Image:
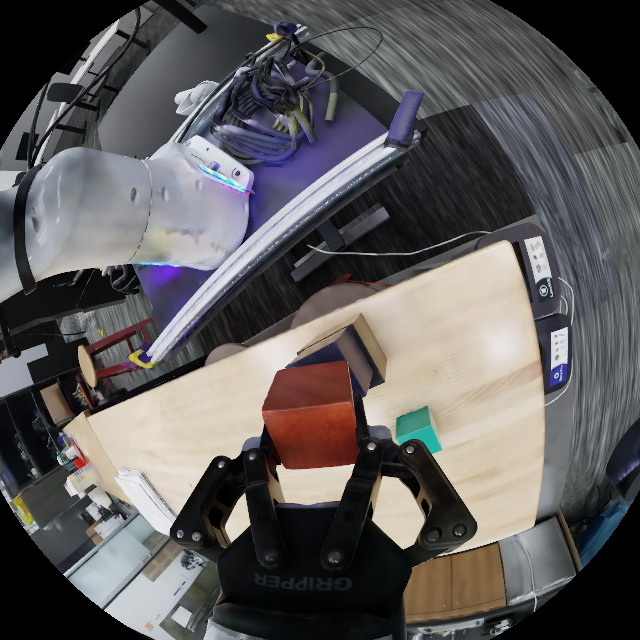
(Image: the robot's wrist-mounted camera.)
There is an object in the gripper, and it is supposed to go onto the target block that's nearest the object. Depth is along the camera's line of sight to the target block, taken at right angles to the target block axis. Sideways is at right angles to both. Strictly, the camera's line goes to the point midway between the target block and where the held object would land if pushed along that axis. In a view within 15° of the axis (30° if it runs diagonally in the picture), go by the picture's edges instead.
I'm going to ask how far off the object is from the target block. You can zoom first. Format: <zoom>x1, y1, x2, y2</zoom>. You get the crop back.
<zoom>220, 310, 380, 470</zoom>
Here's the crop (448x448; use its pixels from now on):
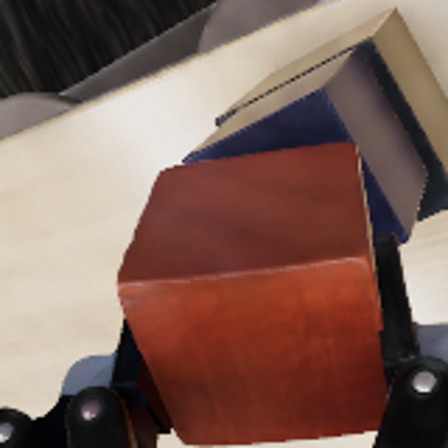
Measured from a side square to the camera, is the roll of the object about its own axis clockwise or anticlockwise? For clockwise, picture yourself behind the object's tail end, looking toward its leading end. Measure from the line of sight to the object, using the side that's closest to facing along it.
anticlockwise
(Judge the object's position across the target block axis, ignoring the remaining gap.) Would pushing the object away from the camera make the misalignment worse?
Yes
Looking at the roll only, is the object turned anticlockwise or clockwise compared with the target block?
clockwise
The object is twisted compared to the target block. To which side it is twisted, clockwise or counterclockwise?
Clockwise
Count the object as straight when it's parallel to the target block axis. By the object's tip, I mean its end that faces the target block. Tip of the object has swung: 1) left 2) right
1
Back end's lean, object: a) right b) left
a
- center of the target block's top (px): (292, 202)
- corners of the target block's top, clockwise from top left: (180, 160), (323, 88), (411, 242), (264, 297)
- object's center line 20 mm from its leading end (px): (271, 282)
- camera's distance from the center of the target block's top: 19.6 cm
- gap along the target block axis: 14.6 mm
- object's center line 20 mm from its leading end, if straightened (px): (250, 274)
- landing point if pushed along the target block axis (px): (290, 212)
